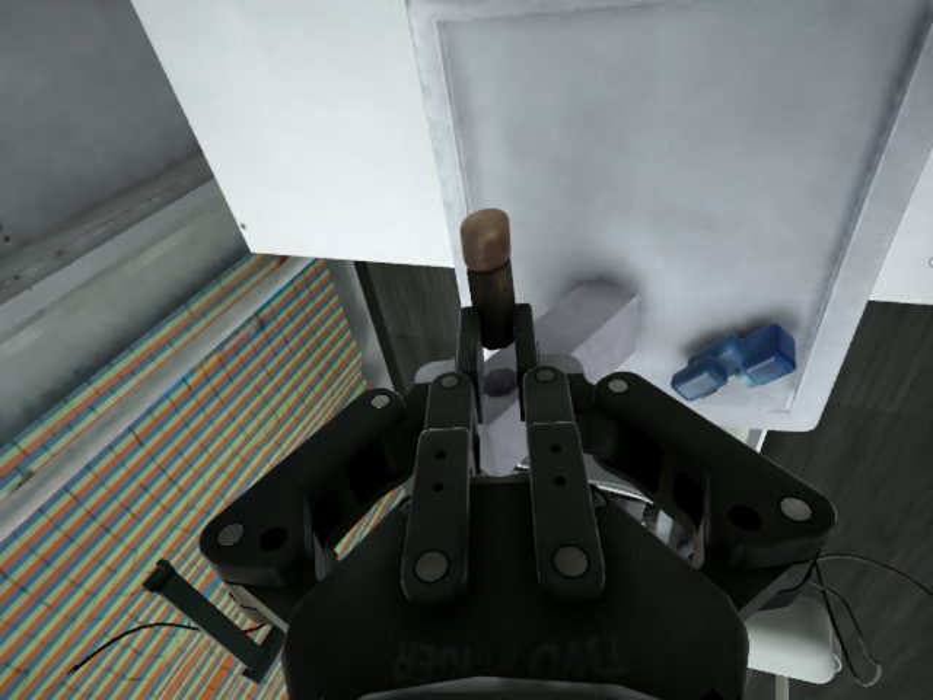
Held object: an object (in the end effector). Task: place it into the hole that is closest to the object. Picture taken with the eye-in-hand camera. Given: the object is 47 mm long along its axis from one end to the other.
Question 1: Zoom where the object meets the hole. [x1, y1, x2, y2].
[310, 180, 620, 490]
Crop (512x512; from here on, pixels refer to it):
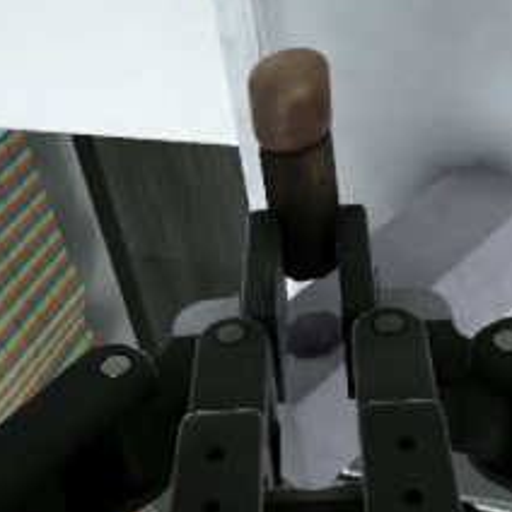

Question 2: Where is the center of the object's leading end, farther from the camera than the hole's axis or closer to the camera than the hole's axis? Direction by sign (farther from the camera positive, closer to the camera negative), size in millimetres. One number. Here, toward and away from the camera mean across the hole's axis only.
-2

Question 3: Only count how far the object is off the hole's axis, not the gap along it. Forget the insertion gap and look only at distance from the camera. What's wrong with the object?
Too close to the camera.

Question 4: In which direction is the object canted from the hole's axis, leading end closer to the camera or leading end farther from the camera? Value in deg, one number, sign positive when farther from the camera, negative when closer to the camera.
0
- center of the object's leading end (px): (311, 264)
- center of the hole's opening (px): (313, 334)
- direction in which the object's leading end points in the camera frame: [0.15, 0.76, 0.63]

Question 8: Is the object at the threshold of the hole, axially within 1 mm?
no
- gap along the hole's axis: 22 mm
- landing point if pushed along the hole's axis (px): (323, 338)
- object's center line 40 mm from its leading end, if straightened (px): (284, 99)
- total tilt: 1°
